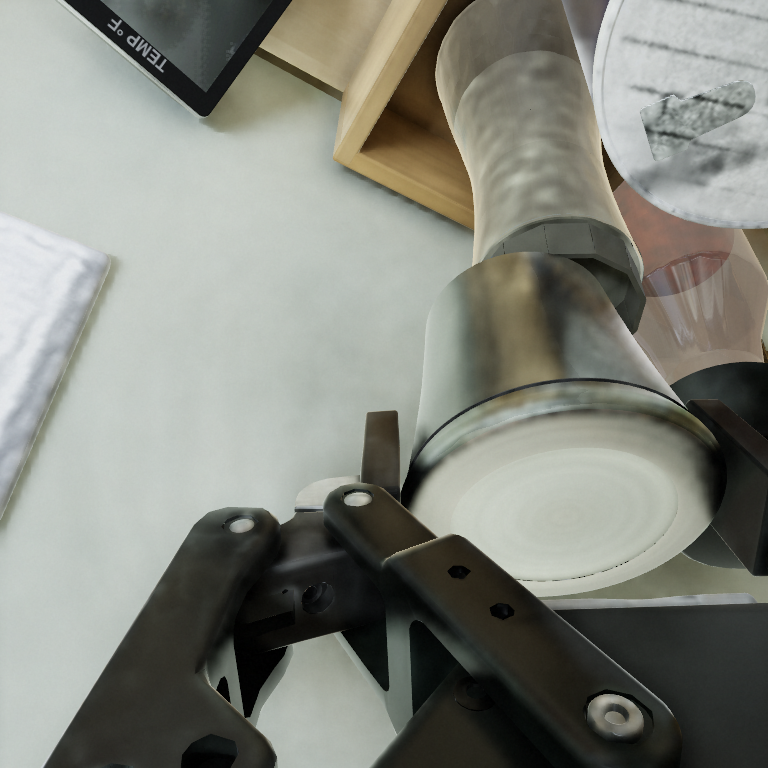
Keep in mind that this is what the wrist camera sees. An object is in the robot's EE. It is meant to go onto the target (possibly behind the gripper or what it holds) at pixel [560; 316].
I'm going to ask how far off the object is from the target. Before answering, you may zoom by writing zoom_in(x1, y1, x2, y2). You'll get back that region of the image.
zoom_in(270, 180, 720, 630)
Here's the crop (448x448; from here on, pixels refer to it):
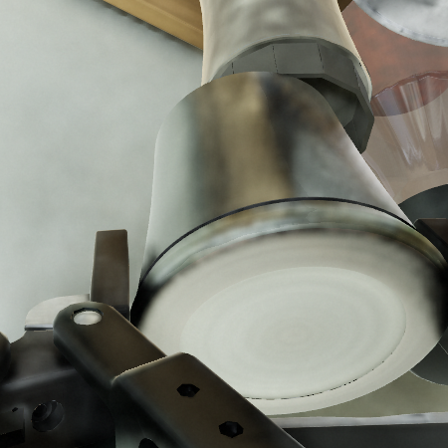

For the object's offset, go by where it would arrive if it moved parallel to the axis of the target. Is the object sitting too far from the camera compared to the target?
No

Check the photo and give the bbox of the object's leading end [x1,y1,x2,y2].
[154, 70, 337, 212]

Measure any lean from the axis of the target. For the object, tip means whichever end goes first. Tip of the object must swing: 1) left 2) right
2

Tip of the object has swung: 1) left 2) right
1

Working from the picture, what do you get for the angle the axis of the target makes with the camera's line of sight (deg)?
45

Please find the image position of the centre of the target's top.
(289, 136)

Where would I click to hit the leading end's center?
(245, 147)

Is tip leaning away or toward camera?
away

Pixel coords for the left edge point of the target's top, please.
(208, 148)

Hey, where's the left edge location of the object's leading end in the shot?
(156, 165)

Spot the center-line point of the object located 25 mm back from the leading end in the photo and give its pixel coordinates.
(260, 213)

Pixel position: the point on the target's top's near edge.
(282, 73)

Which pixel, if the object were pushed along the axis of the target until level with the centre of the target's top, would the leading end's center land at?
(243, 133)

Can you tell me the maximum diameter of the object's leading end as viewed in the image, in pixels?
185

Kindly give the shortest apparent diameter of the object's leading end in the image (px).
138
